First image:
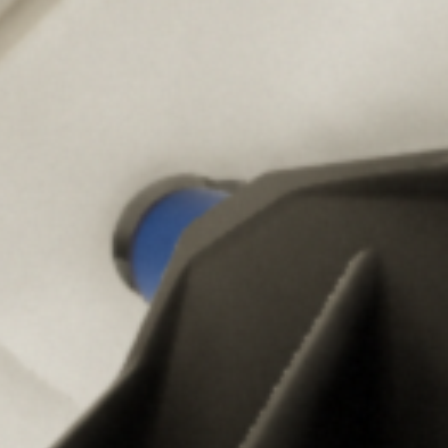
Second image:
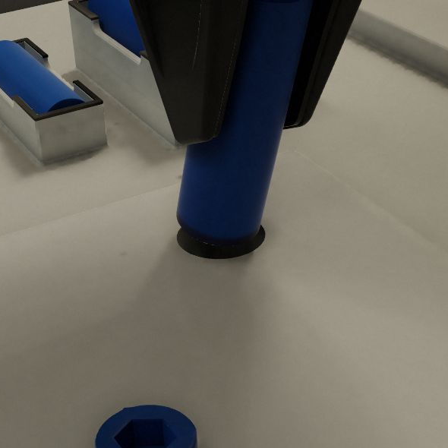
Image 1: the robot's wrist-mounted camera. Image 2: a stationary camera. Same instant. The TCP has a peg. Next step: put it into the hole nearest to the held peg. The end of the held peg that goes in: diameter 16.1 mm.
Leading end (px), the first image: (189, 252)
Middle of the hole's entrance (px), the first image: (179, 239)
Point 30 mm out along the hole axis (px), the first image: (274, 346)
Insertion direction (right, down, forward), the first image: [-0.39, -0.26, 0.88]
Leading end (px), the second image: (217, 220)
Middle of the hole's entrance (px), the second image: (220, 234)
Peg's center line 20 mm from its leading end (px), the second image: (235, 133)
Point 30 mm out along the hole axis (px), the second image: (214, 88)
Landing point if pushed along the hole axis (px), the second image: (218, 235)
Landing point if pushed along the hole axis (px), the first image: (180, 242)
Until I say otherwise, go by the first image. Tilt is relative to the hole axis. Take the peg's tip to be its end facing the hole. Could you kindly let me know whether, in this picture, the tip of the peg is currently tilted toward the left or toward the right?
The tip is tilted toward the left.
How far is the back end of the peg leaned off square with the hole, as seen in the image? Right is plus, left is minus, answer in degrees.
5.9°
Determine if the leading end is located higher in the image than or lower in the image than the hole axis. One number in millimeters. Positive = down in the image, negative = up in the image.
0.4
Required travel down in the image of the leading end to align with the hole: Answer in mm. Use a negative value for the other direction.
-0.4
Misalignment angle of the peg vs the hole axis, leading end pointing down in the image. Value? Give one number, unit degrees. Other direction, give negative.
12.8
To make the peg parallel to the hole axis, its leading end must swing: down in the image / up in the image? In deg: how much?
12.8° up
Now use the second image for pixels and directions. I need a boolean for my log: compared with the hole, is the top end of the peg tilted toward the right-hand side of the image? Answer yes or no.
yes
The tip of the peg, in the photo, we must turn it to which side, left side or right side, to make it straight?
right
